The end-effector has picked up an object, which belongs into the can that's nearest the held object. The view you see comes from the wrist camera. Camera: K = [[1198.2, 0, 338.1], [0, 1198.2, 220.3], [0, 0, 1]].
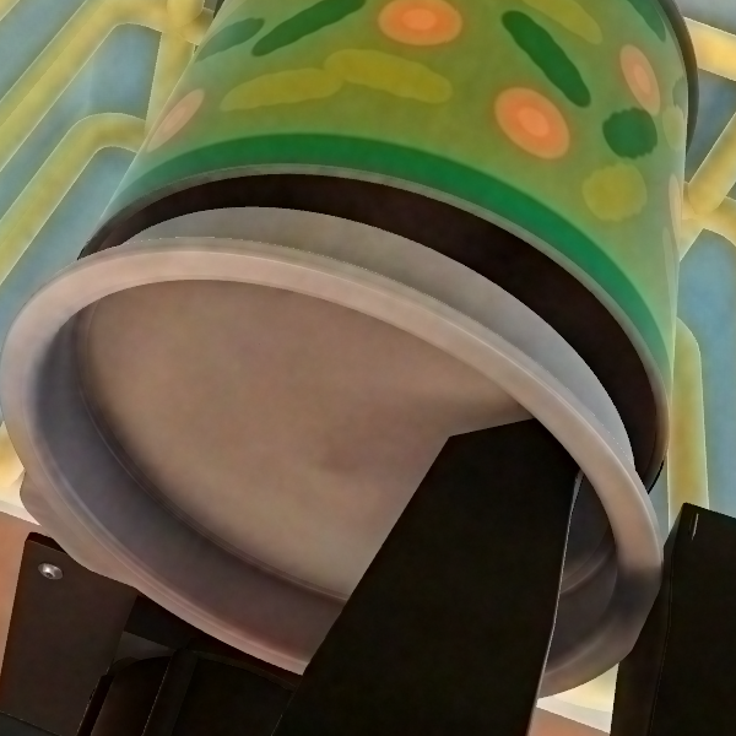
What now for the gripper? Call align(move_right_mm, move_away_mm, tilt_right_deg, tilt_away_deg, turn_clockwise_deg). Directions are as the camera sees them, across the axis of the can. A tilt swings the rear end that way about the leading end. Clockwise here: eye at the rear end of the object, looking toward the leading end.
align(0.3, 0.3, 5, 0, 0)
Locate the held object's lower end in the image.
(341, 430)
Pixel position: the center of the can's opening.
(353, 399)
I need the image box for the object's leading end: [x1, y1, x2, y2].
[78, 204, 634, 605]
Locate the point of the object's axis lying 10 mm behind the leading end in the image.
(307, 509)
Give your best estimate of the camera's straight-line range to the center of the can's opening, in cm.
12.6 cm
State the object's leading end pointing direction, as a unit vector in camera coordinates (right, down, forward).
[0.32, -0.63, 0.71]
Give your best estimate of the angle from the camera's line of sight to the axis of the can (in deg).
53 deg
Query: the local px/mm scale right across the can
9.6
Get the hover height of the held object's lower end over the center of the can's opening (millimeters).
4.4 mm
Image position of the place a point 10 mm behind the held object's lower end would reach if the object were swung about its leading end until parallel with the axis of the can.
(315, 512)
